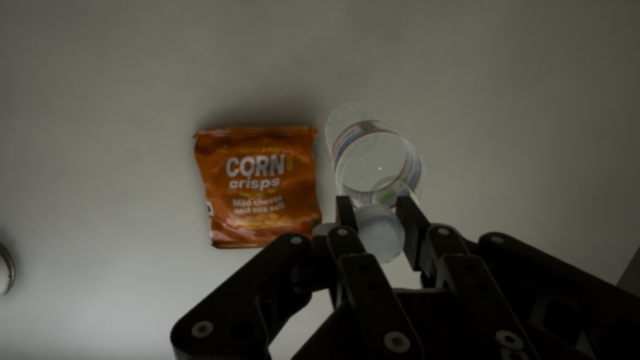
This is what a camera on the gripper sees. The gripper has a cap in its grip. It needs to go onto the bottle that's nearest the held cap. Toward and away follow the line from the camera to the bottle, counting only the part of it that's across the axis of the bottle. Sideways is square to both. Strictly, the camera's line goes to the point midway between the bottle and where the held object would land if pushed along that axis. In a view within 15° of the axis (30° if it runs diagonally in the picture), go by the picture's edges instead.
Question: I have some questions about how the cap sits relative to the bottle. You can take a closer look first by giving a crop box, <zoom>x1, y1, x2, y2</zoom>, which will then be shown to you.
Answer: <zoom>270, 120, 460, 310</zoom>
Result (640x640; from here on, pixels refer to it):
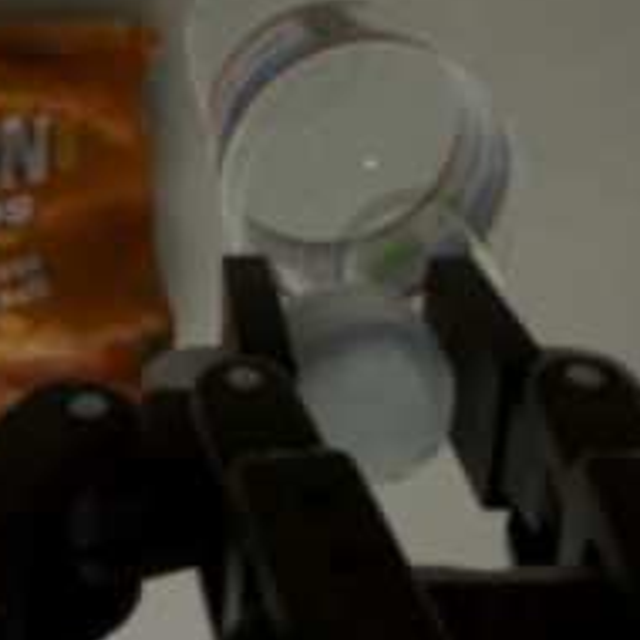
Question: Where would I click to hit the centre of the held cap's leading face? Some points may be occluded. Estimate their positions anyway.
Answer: (343, 365)
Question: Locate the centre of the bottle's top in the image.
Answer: (412, 264)
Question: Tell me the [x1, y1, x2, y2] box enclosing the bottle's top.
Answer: [333, 191, 491, 334]
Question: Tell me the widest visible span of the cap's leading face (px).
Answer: 183 px
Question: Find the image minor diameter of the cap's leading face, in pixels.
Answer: 163 px
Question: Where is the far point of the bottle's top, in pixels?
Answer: (441, 326)
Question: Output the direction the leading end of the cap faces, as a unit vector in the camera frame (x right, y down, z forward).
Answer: [-0.05, -0.29, 0.95]
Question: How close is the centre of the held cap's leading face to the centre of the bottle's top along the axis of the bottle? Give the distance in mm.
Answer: 34.7 mm
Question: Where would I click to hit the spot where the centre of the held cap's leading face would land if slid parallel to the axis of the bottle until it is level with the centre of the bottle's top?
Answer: (306, 267)
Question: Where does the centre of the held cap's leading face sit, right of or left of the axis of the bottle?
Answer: Left
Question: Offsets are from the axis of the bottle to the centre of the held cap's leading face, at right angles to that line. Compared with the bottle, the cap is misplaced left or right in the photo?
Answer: Left
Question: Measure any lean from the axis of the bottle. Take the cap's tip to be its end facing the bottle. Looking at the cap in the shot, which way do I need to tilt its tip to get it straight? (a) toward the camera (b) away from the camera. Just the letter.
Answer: a
